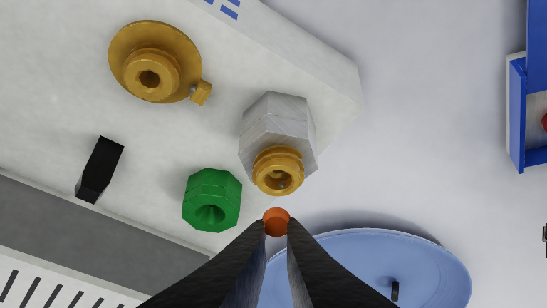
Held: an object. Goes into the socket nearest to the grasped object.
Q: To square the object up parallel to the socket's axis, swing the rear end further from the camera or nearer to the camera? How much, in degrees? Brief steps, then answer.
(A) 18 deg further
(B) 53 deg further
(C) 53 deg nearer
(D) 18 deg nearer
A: If it were straight, the object would be seen about 50° from end-on
It's seen about 32° from end-on
Its rear end leans 50 - 32 = 18° nearer to the camera, so its leading end points further from the camera
Final answer: A
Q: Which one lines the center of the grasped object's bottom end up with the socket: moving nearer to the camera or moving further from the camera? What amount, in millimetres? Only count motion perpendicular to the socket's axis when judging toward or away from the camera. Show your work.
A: Leading end at (276, 217), socket at (277, 181)
Gap along the axis ≈ 19.5 mm
Pushed straight in, it lands at (277, 184)
Its miss has a component of 3.0 px further from the camera
Scale that way ≈ 1.56 px/mm
Offset = 3.0 / 1.56 = 1.9 mm
Final answer: 1.9 mm nearer
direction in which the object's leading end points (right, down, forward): [0.04, -0.40, 0.92]
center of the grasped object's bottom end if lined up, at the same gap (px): (277, 214)
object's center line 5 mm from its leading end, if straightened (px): (276, 227)
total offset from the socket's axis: 2.0 mm
